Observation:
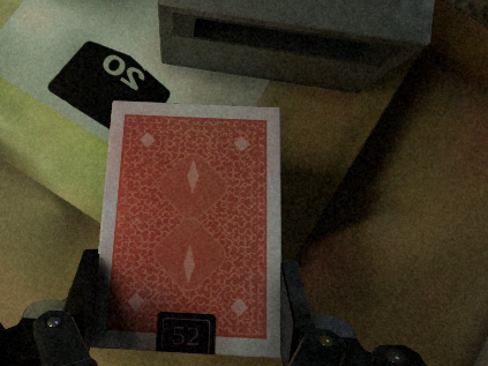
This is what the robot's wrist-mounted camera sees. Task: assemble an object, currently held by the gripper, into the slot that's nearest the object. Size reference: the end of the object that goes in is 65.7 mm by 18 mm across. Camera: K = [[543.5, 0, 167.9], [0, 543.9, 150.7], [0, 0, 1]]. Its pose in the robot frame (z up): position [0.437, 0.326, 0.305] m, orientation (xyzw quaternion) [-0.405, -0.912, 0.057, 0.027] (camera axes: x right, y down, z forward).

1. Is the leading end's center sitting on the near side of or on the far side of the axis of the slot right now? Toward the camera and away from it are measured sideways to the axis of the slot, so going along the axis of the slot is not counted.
far side
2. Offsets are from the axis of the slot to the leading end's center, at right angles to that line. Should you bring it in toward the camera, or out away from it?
In toward the camera
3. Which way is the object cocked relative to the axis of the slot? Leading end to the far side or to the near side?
far side
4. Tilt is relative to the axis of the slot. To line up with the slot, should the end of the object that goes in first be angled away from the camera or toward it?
toward
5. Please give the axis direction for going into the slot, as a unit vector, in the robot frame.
[-0.84, -0.54, 0.00]
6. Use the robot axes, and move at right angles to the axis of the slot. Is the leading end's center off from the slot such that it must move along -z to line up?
no
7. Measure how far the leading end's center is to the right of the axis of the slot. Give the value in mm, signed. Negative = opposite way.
-29.7
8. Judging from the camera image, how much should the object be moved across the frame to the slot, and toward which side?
29.7 mm toward the right
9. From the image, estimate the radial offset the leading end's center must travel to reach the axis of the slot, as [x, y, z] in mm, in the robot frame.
[-15.5, 23.9, 14.3]
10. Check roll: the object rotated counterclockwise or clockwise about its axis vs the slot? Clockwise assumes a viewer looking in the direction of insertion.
counterclockwise
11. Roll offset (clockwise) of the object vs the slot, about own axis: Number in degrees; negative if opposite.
-1.6
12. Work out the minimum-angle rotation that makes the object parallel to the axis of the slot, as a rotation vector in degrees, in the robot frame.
[-6, 9, -6]
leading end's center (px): (195, 111)
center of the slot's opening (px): (282, 40)
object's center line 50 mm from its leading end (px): (190, 235)
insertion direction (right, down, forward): [0.16, -0.98, 0.12]
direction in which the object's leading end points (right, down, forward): [0.05, -0.95, 0.31]
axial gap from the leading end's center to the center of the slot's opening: 29.7 mm
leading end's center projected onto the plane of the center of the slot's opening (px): (206, 41)
